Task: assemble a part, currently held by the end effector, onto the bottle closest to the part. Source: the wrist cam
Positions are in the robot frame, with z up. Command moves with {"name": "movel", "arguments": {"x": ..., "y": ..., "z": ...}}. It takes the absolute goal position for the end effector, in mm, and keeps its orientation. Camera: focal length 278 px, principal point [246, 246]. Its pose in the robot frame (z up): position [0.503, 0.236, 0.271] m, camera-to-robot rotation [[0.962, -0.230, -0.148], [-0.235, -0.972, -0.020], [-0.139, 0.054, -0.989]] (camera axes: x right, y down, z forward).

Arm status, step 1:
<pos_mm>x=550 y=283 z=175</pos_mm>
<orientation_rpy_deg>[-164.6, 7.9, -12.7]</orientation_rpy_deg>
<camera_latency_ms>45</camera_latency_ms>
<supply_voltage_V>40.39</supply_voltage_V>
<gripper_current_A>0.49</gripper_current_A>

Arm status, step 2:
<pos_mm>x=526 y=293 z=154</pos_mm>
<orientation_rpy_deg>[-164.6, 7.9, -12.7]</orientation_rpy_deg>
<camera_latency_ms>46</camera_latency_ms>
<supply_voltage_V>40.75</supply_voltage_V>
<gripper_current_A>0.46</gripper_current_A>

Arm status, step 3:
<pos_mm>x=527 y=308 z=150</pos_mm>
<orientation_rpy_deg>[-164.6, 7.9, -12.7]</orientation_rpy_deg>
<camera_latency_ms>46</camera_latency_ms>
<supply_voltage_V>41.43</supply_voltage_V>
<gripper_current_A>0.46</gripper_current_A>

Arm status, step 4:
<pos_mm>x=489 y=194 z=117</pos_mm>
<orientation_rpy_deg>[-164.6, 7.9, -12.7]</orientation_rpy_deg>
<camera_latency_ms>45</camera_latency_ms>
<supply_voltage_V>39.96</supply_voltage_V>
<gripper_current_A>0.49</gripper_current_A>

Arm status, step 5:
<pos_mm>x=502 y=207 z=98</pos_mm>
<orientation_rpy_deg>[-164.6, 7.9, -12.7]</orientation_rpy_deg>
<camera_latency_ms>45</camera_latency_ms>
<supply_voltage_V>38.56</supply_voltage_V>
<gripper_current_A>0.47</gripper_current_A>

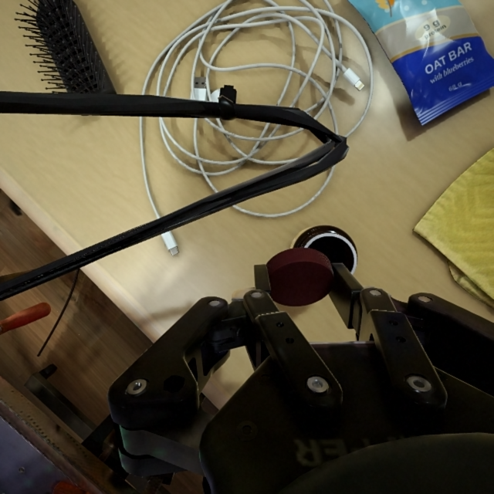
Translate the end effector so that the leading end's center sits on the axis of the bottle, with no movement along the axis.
{"name": "movel", "arguments": {"x": 524, "y": 208, "z": 98}}

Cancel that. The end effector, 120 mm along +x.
{"name": "movel", "arguments": {"x": 622, "y": 207, "z": 98}}

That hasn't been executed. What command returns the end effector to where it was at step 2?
{"name": "movel", "arguments": {"x": 526, "y": 293, "z": 154}}
